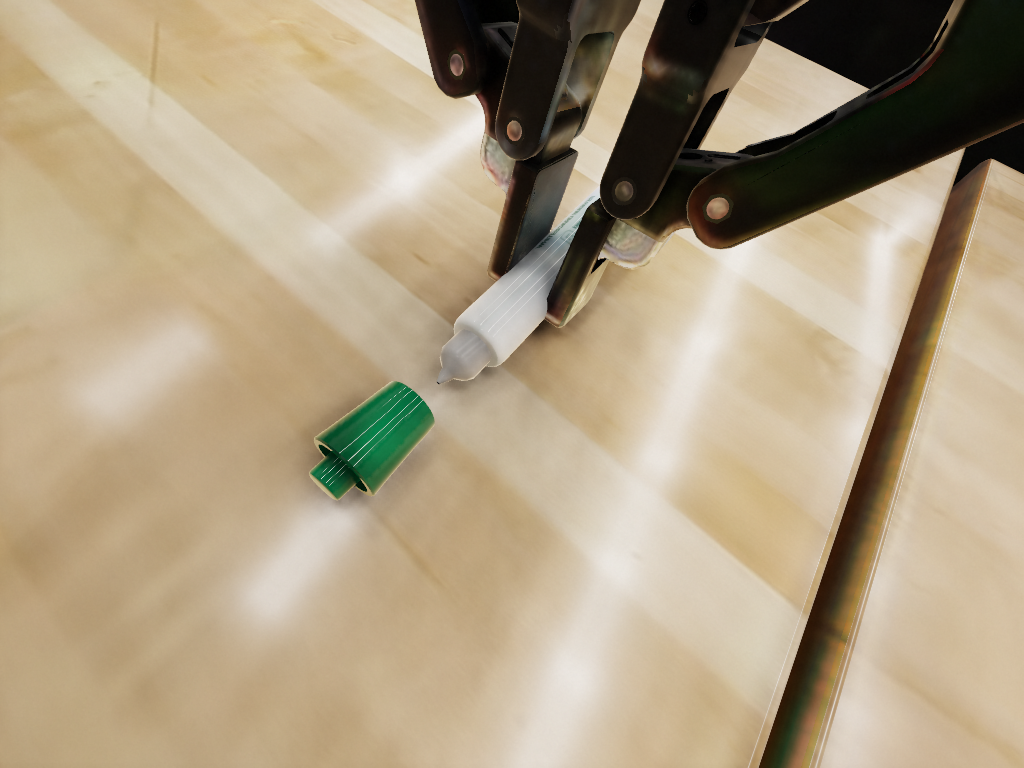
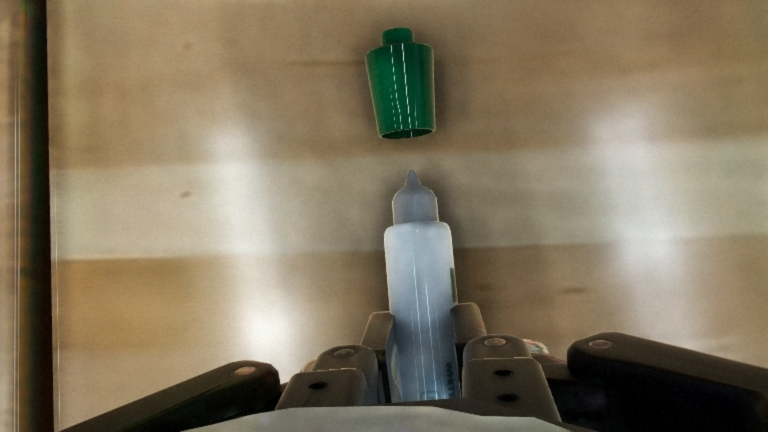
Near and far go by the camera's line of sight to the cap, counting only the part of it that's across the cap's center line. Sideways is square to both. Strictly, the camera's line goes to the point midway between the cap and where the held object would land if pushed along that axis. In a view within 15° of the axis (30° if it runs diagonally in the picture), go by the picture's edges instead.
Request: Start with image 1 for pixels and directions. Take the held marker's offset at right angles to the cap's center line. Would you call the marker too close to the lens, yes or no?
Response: No
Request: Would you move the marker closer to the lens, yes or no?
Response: Yes
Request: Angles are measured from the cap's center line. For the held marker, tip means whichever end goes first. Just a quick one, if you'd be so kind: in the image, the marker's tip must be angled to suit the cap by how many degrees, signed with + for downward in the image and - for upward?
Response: -1.9°
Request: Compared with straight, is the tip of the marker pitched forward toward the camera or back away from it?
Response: The tip is pitched back away from the camera.
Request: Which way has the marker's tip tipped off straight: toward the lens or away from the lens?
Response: Away from the lens, by 6.4°.
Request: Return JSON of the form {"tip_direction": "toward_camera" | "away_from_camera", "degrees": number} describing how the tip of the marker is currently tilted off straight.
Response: {"tip_direction": "away_from_camera", "degrees": 6.4}
